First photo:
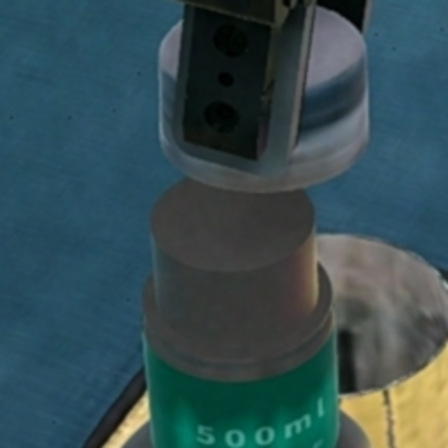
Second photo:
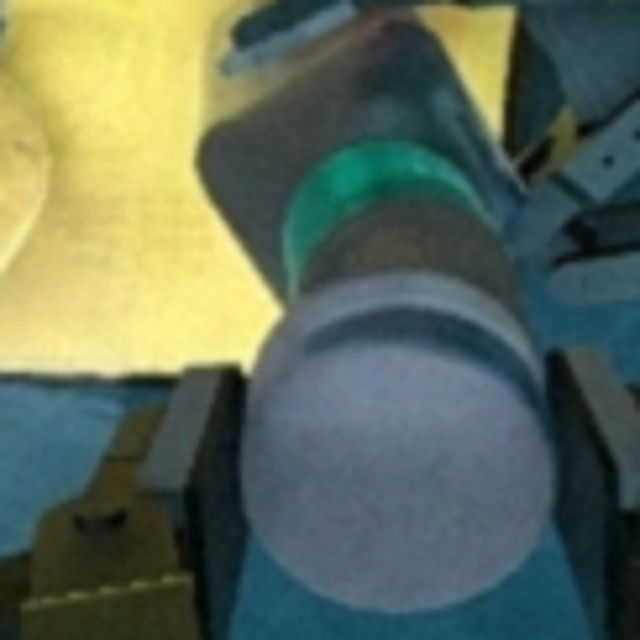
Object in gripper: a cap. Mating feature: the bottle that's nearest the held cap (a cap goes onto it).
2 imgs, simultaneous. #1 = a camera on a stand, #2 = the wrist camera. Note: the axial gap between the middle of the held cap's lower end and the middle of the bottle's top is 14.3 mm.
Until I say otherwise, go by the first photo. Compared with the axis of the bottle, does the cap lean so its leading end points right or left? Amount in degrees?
1 degree left
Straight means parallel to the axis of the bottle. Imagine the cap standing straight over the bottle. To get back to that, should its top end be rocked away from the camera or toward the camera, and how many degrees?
Toward the camera, 6 degrees.
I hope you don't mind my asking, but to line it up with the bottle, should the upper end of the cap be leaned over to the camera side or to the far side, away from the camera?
Camera side
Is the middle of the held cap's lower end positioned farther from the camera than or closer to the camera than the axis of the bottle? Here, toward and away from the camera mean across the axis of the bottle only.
farther
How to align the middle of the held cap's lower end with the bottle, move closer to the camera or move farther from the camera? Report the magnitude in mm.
5 mm closer
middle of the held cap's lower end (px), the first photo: (264, 138)
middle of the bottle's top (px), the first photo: (232, 217)
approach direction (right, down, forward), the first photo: [0.05, 0.76, 0.65]
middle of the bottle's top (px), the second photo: (434, 373)
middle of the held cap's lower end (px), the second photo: (394, 398)
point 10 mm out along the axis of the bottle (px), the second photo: (445, 408)
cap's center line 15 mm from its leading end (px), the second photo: (398, 461)
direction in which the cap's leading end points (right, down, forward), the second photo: [0.02, -0.33, 0.94]
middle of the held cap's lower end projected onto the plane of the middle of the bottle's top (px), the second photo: (381, 350)
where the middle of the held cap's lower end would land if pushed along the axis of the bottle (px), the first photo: (267, 197)
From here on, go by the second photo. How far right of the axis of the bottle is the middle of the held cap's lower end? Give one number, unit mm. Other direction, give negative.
-6
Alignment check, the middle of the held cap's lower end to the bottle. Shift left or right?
right
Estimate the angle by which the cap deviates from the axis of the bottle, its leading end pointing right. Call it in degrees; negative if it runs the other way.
6
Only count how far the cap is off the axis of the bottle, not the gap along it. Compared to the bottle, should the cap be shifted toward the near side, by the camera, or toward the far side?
Toward the far side, 6 mm.
